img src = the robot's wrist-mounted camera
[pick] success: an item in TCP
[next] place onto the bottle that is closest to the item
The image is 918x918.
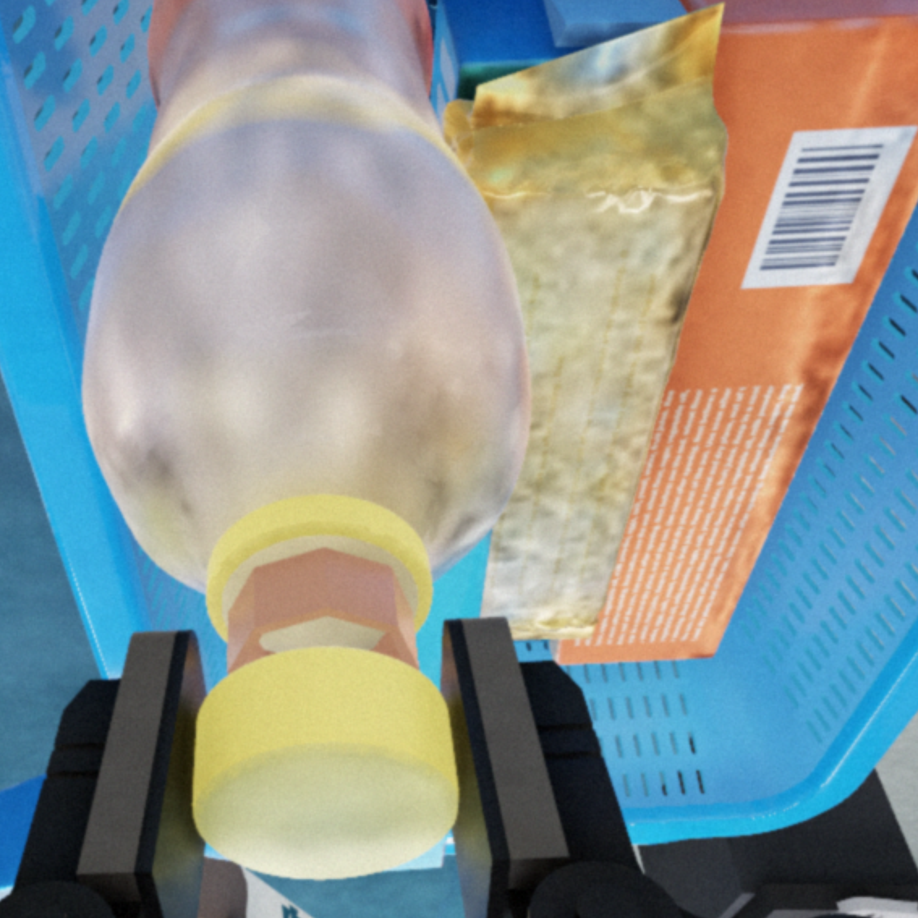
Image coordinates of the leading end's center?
(322, 720)
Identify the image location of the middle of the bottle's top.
(323, 672)
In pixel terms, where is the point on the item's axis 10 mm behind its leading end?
(325, 793)
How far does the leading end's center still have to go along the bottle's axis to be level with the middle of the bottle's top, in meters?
0.0100 m
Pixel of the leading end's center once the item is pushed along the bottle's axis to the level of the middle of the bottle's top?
(318, 654)
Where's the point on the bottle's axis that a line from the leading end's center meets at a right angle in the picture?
(326, 737)
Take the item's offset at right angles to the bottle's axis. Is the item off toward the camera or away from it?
toward
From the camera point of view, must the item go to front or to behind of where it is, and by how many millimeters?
To behind, 3.6 mm
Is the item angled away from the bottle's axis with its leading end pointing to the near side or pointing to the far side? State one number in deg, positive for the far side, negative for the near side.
0
